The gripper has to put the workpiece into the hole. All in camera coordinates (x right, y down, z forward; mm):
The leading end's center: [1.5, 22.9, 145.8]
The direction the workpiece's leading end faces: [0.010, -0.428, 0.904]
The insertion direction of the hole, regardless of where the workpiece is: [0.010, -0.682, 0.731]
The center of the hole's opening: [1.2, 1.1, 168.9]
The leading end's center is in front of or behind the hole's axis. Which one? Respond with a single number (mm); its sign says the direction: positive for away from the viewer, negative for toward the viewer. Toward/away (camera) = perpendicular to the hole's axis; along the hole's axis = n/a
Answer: 0
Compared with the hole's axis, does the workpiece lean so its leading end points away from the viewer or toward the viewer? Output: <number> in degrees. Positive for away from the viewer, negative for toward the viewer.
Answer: 17.6
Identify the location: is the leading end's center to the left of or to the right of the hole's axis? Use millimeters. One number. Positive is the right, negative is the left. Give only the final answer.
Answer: 1
